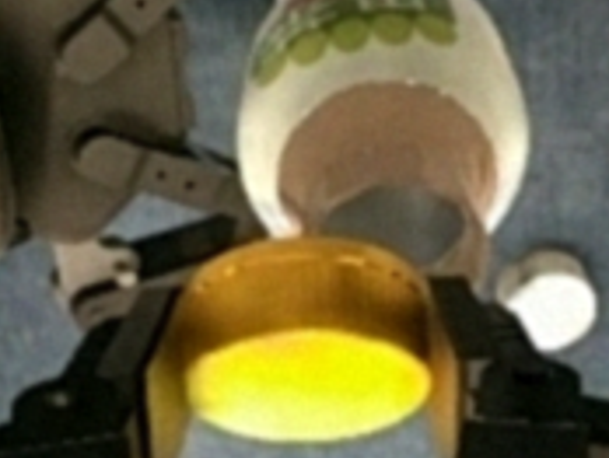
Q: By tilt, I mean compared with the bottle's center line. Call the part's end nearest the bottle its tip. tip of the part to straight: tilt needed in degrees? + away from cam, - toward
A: +25°
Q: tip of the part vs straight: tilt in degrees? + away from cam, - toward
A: -25°
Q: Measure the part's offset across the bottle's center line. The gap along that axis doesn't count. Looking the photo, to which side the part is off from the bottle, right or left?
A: Left
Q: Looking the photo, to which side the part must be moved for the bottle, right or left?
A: Right
